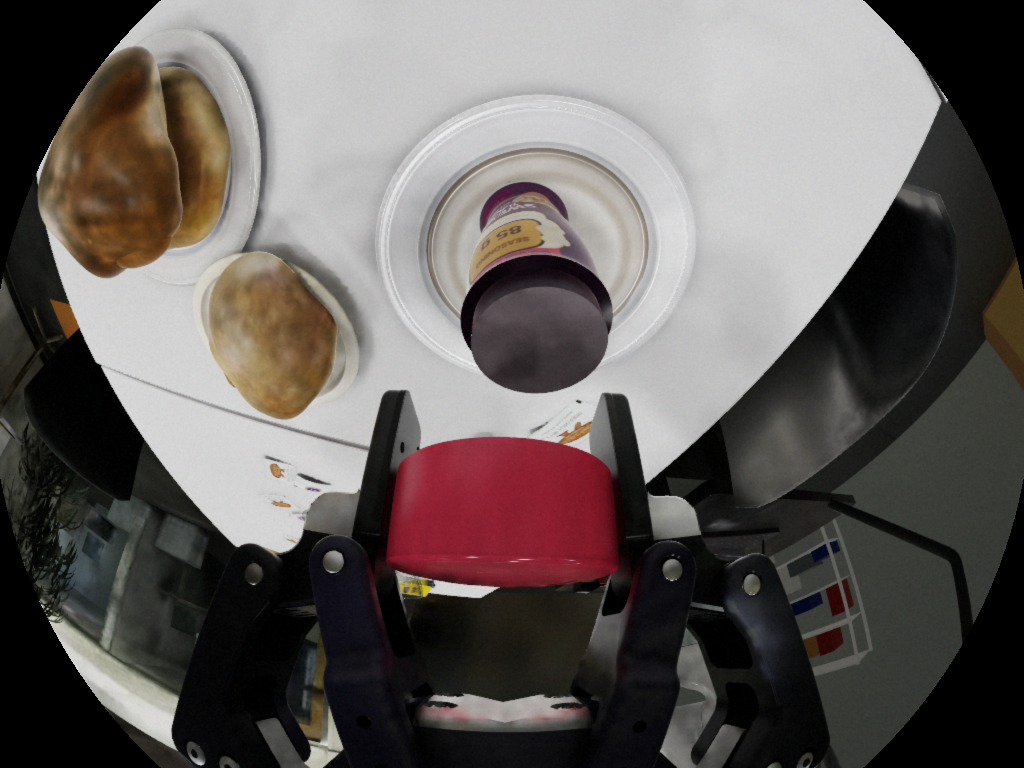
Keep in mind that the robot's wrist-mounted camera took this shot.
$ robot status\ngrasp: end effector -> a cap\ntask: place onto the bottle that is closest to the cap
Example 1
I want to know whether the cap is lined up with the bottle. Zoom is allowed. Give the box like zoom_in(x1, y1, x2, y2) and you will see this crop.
zoom_in(250, 190, 720, 660)
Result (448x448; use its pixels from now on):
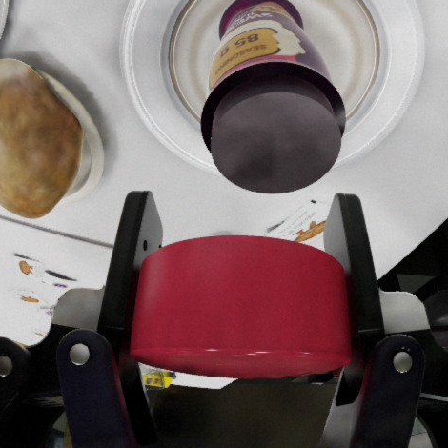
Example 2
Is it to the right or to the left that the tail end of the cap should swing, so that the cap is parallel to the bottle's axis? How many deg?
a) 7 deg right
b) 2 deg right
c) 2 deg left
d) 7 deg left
b
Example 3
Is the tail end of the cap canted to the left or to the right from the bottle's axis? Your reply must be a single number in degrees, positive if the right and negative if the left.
-2
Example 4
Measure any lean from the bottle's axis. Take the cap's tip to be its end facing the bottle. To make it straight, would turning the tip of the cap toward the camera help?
No
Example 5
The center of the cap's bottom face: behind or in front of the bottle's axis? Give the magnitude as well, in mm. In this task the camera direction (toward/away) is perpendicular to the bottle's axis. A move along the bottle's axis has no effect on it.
4.5 mm behind
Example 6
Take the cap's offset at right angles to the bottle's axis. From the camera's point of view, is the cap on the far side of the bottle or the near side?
The far side
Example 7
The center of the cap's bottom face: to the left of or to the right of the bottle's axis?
Left
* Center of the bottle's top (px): x=276, y=149
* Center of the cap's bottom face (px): x=242, y=282
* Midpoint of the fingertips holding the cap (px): x=243, y=205
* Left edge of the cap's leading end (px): x=146, y=280
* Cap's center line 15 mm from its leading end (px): x=240, y=341
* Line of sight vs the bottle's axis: 40 deg
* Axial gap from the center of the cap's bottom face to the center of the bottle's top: 43.6 mm
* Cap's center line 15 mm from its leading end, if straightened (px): x=242, y=340
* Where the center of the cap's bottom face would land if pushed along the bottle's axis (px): x=241, y=161
